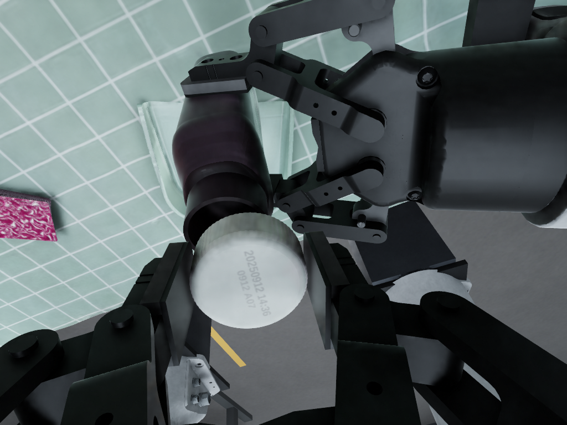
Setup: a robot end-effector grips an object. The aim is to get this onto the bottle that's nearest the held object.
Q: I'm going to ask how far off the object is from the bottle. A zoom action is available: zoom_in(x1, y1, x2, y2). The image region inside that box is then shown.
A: zoom_in(120, 140, 320, 340)
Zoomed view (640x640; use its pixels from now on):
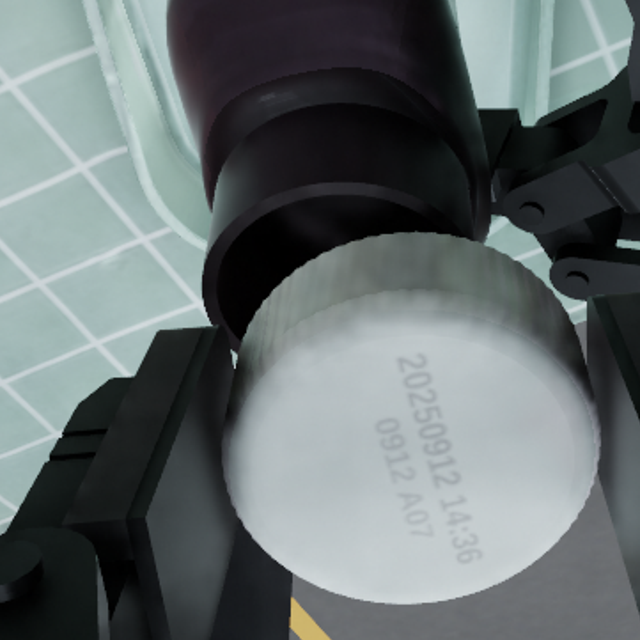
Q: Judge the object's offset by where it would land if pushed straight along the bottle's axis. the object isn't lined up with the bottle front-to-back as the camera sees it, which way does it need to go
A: forward, toward the camera
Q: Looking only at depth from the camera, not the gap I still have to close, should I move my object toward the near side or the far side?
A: Toward the near side.
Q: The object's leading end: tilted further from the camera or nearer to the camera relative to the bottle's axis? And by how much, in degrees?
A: 13 degrees further
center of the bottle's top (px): [343, 293]
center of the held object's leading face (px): [412, 385]
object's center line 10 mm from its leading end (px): [414, 435]
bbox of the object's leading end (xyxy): [236, 230, 583, 519]
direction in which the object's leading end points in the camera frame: [-0.11, -0.44, 0.89]
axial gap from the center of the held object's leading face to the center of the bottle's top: 0.013 m
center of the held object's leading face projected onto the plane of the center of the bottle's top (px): [408, 311]
